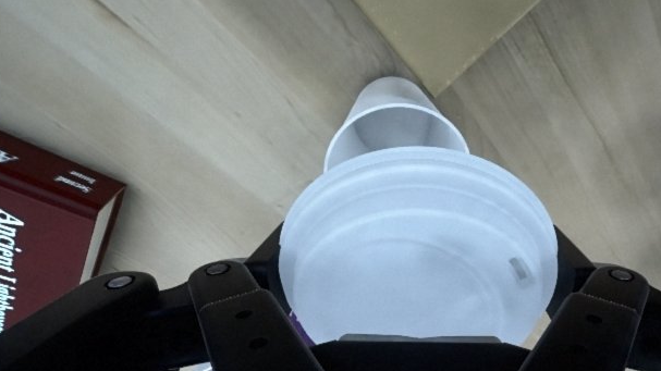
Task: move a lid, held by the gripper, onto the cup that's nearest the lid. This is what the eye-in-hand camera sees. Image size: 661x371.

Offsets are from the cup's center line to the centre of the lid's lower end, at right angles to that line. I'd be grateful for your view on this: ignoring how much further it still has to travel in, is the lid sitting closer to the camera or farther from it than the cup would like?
closer
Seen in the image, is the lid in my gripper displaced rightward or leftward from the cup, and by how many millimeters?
Rightward, 2.9 mm
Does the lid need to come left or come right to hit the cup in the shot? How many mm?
Left, 2.9 mm
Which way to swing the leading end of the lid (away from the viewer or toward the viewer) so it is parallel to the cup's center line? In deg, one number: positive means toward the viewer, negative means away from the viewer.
1
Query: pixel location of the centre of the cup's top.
(399, 178)
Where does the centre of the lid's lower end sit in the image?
(418, 275)
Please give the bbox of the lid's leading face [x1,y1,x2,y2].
[279, 146, 557, 356]
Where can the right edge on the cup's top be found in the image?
(472, 169)
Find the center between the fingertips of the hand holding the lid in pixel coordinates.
(418, 236)
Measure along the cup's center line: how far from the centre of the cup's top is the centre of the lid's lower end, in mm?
88.3 mm
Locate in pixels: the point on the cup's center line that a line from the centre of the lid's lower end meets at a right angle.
(412, 305)
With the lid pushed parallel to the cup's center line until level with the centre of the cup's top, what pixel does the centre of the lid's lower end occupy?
(402, 153)
